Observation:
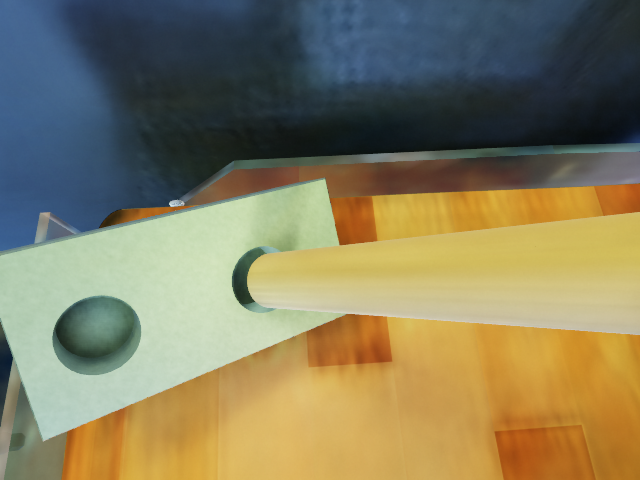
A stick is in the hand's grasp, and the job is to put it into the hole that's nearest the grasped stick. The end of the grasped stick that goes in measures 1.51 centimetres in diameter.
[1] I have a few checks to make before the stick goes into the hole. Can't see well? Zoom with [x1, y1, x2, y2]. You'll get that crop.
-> [180, 170, 450, 440]
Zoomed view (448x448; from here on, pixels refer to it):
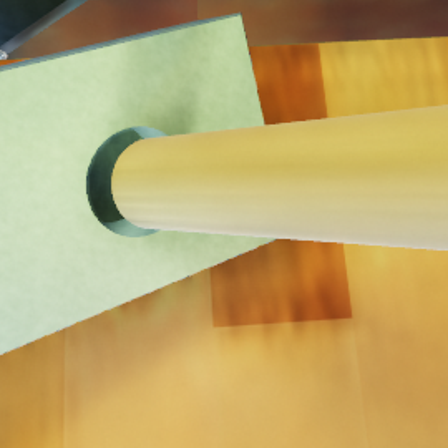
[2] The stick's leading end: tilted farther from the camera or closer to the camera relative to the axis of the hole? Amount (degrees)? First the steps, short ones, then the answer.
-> If it were straight, the stick would be seen about 24° from end-on
It's seen about 32° from end-on
Its back end leans 32 - 24 = 8° farther from the camera, so its leading end points closer to the camera
Answer: closer, 8°
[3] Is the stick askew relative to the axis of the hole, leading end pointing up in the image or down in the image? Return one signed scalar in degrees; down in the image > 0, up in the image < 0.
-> 9
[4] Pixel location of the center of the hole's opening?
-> [139, 181]
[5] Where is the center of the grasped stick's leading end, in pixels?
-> [149, 183]
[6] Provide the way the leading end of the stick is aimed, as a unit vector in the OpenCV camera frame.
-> [-0.62, 0.07, 0.78]
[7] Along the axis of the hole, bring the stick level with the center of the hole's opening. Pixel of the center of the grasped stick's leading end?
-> [141, 180]
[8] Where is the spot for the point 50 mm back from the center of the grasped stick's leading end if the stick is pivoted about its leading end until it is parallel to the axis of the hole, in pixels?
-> [332, 236]
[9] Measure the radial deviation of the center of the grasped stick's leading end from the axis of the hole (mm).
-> 0.5 mm
